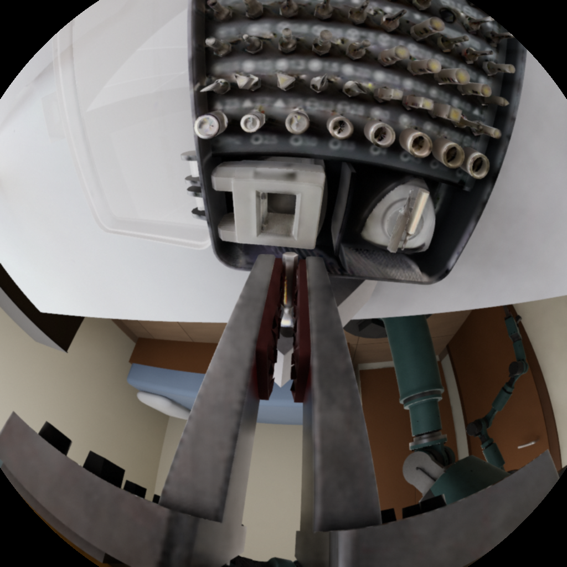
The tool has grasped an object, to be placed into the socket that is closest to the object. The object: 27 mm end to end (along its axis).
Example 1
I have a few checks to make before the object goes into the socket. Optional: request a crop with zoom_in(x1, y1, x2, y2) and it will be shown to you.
zoom_in(220, 220, 350, 350)
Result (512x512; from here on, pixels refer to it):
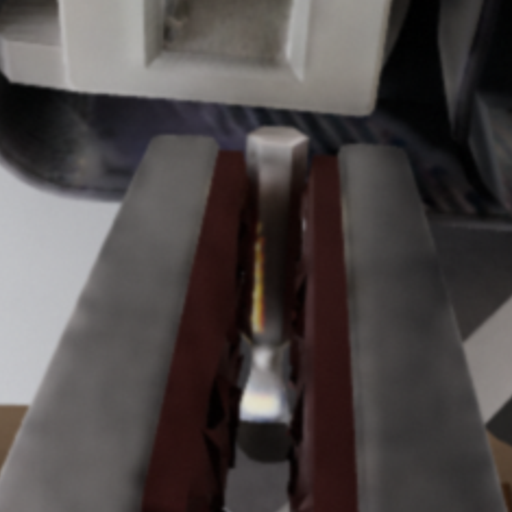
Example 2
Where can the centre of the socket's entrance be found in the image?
(268, 434)
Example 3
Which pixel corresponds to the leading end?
(264, 419)
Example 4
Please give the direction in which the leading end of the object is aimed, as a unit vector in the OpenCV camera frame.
[-0.03, 0.88, 0.48]
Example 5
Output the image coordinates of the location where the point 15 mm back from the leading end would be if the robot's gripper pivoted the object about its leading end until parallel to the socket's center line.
(273, 314)
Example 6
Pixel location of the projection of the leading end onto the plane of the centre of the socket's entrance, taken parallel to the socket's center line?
(262, 437)
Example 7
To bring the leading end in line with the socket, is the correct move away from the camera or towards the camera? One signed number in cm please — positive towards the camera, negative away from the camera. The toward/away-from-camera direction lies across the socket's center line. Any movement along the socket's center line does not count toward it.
-0.04
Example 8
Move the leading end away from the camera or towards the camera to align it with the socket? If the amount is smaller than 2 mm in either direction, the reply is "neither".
neither
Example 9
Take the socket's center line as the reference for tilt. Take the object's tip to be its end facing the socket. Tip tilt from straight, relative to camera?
18° toward the camera.
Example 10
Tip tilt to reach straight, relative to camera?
18° away from the camera.
